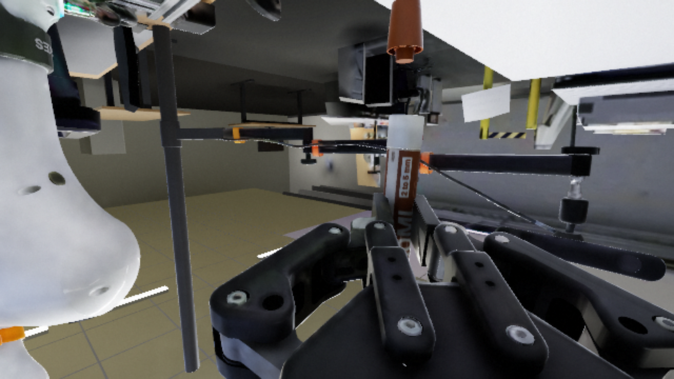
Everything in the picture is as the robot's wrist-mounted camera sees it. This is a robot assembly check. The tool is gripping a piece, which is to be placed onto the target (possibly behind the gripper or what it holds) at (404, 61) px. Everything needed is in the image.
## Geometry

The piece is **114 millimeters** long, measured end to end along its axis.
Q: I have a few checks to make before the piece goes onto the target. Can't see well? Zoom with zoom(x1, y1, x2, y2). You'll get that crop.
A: zoom(330, 10, 520, 200)
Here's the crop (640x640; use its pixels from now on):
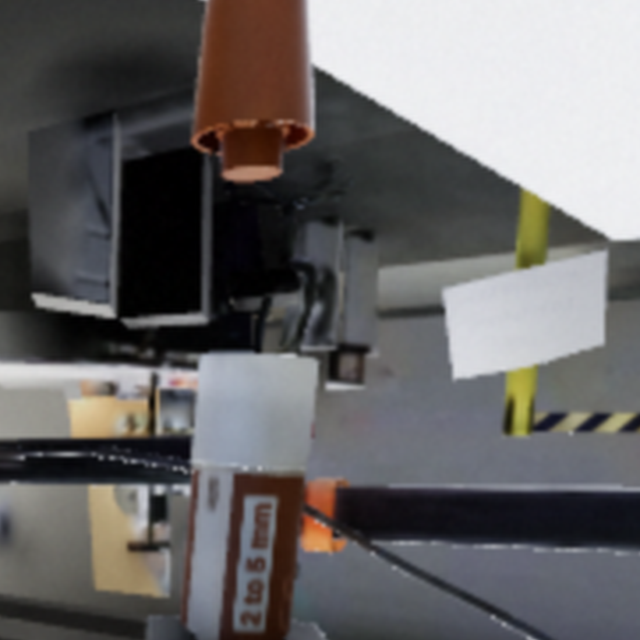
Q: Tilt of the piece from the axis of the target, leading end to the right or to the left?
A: Right
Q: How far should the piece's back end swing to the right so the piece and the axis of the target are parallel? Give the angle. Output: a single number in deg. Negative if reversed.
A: 4
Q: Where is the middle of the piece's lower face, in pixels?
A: [259, 356]
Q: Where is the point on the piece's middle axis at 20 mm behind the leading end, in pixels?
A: [246, 487]
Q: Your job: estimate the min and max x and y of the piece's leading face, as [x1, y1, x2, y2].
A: [200, 352, 318, 361]
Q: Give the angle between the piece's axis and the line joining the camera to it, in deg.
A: 87 degrees
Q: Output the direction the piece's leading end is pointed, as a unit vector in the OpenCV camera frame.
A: [0.05, -0.98, -0.19]
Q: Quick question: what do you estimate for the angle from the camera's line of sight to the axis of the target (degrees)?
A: 77 degrees
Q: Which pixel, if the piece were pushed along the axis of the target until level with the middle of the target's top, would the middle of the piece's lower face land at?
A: [264, 160]
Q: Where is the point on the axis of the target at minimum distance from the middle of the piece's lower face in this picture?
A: [246, 360]
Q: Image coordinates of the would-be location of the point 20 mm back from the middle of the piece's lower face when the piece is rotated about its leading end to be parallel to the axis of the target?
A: [255, 488]
